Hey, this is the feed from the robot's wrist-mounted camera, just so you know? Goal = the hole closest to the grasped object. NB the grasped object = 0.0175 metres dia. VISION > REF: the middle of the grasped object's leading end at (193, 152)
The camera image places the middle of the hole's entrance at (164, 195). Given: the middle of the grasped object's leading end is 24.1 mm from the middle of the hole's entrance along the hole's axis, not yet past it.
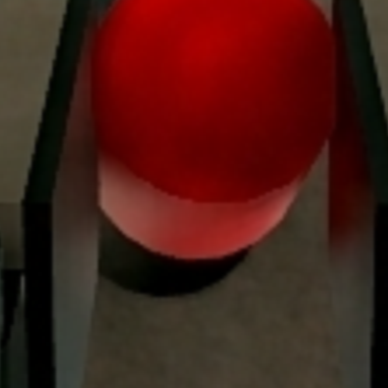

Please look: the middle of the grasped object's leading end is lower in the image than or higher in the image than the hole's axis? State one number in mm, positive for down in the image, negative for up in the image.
+0.9

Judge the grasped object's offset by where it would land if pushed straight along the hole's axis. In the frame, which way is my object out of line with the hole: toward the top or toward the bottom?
bottom

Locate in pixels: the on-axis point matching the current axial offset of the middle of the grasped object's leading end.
(159, 141)

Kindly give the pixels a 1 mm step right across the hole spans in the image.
11.0

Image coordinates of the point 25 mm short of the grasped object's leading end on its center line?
(213, 84)

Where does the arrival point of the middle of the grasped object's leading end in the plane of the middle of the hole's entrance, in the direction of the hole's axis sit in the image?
(195, 206)

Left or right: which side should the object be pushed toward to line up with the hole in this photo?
left

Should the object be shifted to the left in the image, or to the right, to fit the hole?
It should be shifted to the left.

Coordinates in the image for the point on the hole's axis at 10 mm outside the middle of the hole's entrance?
(162, 174)

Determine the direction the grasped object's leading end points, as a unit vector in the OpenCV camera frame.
[-0.05, 0.30, 0.95]

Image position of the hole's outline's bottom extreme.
(164, 297)

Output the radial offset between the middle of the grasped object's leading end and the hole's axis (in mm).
2.9 mm
